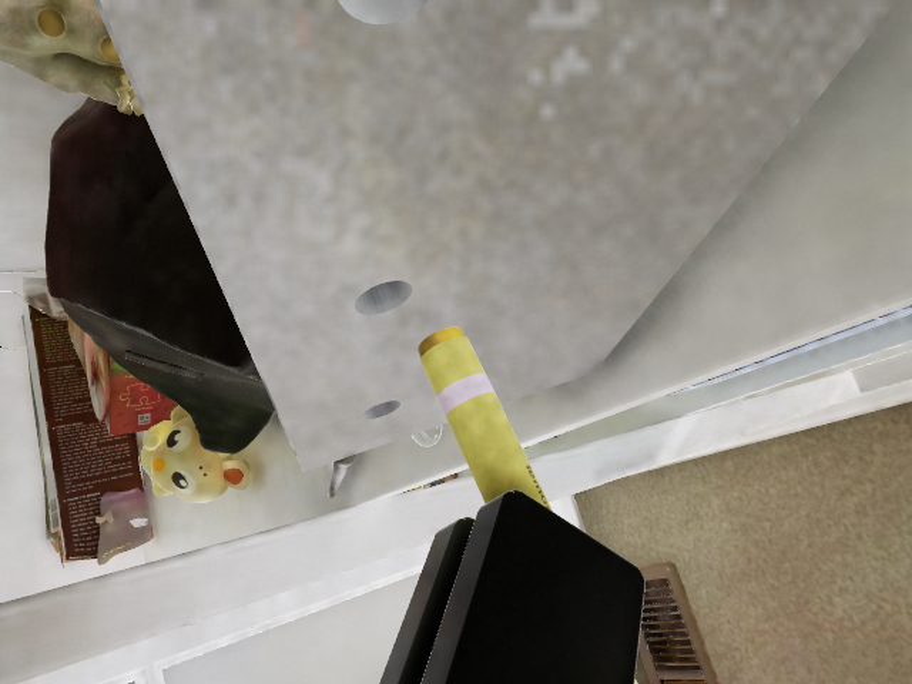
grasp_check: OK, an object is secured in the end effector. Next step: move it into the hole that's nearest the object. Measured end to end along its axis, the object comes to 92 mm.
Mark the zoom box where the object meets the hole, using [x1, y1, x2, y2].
[230, 180, 550, 500]
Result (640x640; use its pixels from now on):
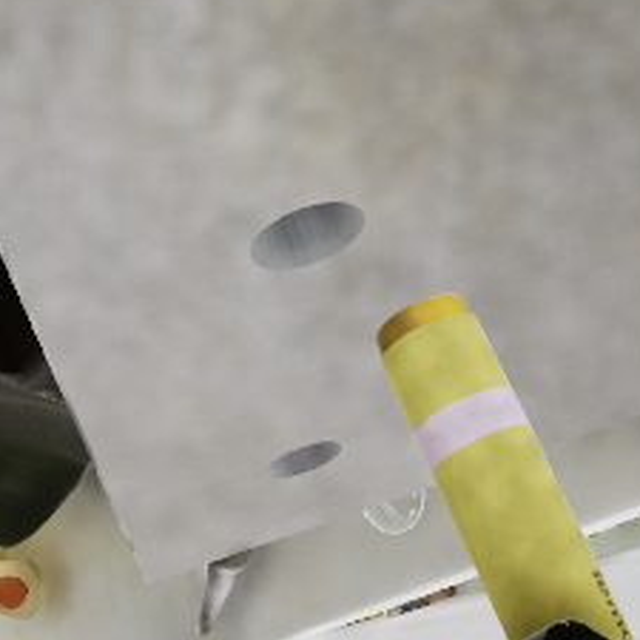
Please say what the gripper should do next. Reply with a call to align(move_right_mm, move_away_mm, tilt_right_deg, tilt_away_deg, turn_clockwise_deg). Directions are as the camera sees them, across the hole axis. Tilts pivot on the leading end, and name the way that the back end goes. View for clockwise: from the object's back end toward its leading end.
align(-5.5, 0.0, -3, -2, 0)
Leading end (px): (418, 317)
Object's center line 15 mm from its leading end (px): (504, 498)
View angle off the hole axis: 63°
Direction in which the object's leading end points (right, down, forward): [-0.41, -0.85, 0.32]
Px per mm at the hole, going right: 13.1
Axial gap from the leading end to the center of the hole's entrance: 9.5 mm
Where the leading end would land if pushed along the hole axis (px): (374, 211)
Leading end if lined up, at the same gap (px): (349, 344)
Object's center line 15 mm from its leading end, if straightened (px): (493, 501)
